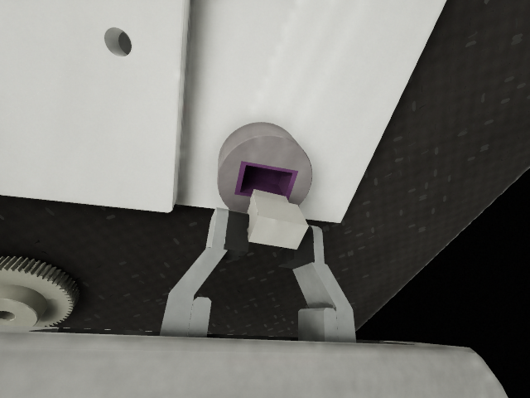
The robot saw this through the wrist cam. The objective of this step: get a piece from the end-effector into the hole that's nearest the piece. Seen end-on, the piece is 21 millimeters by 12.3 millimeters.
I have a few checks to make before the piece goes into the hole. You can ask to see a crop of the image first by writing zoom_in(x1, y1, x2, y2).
zoom_in(210, 150, 310, 250)
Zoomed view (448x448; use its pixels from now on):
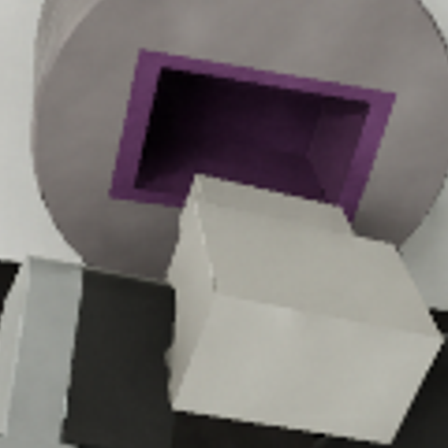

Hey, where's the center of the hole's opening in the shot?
[251, 145]

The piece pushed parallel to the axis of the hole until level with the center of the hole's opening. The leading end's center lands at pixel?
[247, 189]

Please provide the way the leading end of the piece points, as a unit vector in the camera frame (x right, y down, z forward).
[-0.16, -0.50, 0.85]

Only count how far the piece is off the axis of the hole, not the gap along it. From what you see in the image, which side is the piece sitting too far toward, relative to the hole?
The left

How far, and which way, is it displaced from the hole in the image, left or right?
2 mm left

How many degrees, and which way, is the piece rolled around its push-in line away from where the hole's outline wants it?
5° clockwise.

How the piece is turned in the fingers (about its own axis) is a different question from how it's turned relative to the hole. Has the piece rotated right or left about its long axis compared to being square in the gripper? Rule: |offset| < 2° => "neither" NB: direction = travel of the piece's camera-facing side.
neither

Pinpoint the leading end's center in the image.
[258, 223]

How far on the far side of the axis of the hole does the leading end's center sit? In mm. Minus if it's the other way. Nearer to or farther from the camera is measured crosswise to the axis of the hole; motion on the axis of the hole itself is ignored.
5

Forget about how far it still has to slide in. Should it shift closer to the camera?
Yes

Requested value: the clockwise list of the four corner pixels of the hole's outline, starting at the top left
[160, 66], [371, 102], [333, 216], [133, 188]

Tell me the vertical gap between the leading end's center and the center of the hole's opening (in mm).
7 mm

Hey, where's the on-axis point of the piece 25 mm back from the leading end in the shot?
[306, 367]
